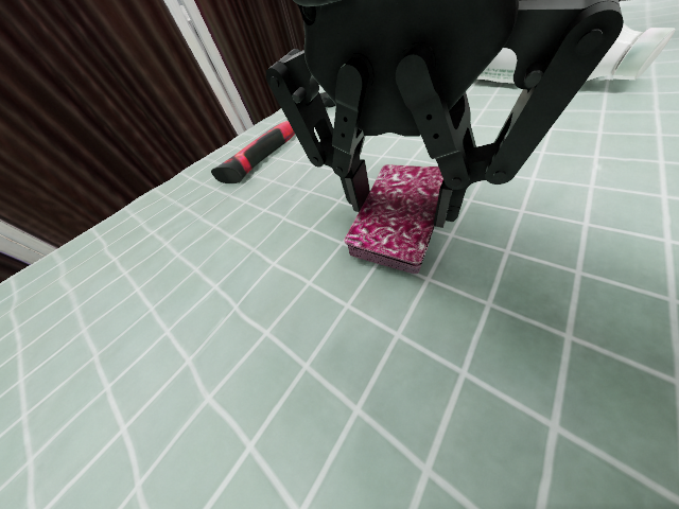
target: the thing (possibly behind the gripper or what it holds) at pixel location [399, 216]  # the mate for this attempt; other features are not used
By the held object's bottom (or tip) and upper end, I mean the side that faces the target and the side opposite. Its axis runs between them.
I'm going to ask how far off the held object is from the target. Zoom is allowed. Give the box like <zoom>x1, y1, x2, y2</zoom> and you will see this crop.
<zoom>300, 150, 470, 320</zoom>
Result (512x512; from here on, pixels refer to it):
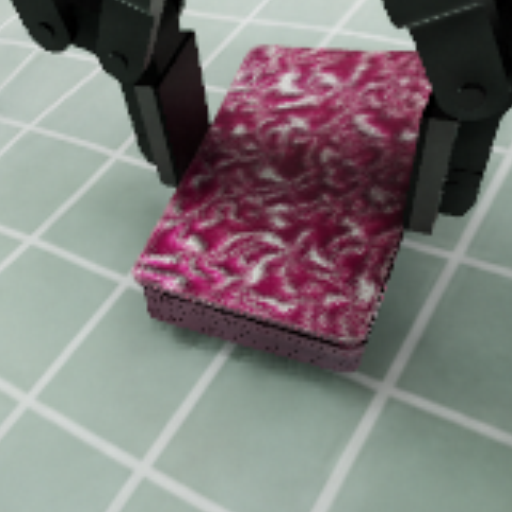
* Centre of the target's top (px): (298, 201)
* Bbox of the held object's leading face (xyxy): [162, 54, 438, 341]
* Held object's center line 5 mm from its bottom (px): (296, 164)
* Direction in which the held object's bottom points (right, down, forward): [0.28, 0.47, 0.84]
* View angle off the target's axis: 47 deg
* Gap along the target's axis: 11.2 mm
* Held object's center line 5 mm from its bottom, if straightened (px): (297, 162)
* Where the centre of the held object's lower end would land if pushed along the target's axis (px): (296, 208)
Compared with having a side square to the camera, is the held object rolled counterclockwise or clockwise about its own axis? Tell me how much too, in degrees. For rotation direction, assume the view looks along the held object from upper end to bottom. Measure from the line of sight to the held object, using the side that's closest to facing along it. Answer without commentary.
Clockwise, 21 deg
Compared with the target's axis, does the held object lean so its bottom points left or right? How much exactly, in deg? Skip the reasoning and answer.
Right, 3 deg
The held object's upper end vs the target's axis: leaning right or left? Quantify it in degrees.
Left, 3 deg
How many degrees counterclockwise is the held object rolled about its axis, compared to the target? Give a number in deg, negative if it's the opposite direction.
0
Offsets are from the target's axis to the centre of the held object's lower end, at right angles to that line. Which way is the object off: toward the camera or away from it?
Toward the camera, 2.8 mm.
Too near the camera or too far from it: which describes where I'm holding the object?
Too near the camera.
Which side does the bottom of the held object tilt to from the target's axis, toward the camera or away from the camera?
Away
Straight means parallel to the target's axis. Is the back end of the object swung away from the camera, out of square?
No
